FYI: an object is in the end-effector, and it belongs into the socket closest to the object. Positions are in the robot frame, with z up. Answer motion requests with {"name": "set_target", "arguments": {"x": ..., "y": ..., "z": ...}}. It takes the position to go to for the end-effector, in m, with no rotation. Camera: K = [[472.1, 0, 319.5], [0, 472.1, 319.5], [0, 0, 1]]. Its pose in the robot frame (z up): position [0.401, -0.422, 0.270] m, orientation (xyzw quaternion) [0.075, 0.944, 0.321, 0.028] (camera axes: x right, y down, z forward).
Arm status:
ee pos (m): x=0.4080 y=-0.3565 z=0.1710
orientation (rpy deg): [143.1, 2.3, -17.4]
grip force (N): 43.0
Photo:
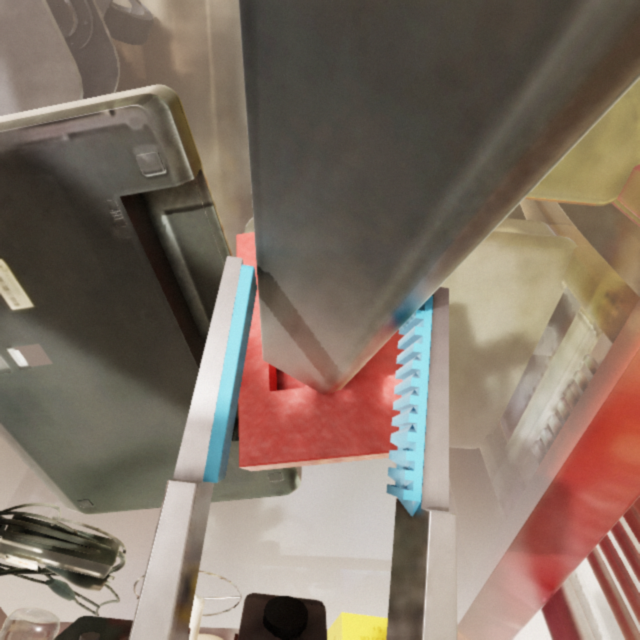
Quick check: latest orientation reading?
[143.1, 2.3, -17.4]
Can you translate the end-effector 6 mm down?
{"name": "set_target", "arguments": {"x": 0.4080, "y": -0.3565, "z": 0.1650}}
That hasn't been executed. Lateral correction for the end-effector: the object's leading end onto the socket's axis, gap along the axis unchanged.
{"name": "set_target", "arguments": {"x": 0.4105, "y": -0.3572, "z": 0.1697}}
